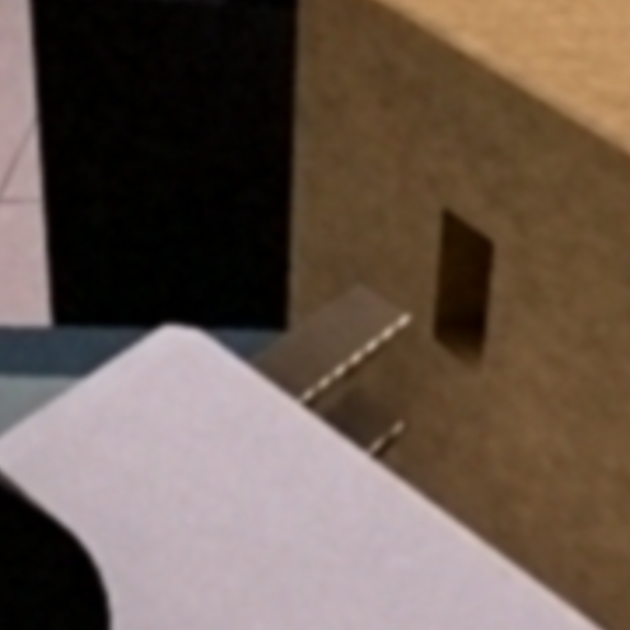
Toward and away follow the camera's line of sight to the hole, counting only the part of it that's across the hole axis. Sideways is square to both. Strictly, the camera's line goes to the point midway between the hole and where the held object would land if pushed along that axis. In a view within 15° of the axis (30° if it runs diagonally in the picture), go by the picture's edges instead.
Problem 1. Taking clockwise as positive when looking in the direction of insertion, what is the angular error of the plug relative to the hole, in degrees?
6°

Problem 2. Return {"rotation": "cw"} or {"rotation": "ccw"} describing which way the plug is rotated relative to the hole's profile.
{"rotation": "cw"}

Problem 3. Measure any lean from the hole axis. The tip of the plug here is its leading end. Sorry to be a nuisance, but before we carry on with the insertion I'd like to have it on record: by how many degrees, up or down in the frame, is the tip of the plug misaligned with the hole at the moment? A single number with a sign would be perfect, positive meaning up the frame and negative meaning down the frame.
+11°

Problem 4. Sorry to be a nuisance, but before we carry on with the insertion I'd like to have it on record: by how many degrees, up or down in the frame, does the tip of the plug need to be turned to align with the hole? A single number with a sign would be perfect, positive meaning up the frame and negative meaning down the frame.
-11°

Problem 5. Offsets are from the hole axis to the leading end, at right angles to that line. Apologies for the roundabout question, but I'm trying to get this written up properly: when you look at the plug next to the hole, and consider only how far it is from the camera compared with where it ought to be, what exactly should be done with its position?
Move it farther from the camera

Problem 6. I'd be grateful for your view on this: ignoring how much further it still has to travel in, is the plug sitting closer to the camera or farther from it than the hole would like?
closer

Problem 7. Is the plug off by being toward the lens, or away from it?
Toward the lens, 5.2 mm.

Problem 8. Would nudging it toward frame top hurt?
No
